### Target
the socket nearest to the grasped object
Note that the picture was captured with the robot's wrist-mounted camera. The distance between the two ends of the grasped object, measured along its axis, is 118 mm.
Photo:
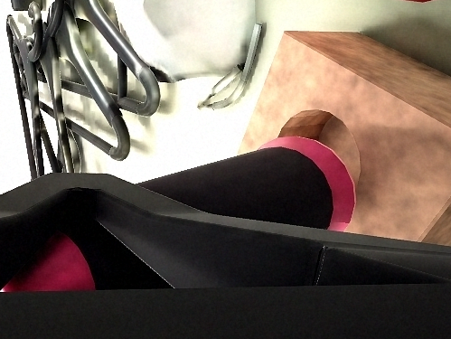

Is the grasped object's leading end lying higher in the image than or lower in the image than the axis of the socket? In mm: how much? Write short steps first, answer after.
Leading end at (296, 192), socket at (312, 162)
Gap along the axis ≈ 20.6 mm
Pushed straight in, it lands at (337, 185)
Its miss has a component of 26.6 px down in the image
Scale that way ≈ 2.65 px/mm
Offset = 26.6 / 2.65 = 10.0 mm
Final answer: Lower, 10.0 mm
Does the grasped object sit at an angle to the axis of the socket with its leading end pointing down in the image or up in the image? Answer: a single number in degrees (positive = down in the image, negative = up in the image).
-6
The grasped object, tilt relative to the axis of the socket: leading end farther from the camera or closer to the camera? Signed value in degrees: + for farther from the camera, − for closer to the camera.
18
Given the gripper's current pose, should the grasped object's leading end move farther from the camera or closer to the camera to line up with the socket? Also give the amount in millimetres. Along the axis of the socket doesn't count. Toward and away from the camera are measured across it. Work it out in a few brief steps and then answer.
Leading end at (296, 192), socket at (312, 162)
Gap along the axis ≈ 20.6 mm
Pushed straight in, it lands at (337, 185)
Its miss has a component of 19.1 px closer to the camera
Scale that way ≈ 2.16 px/mm
Offset = 19.1 / 2.16 = 8.8 mm
Final answer: Farther, 8.8 mm
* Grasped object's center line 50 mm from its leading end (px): (215, 228)
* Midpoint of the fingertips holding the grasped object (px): (83, 247)
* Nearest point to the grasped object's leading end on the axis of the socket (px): (272, 168)
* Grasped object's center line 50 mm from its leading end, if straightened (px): (175, 215)
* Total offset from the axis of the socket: 13.4 mm
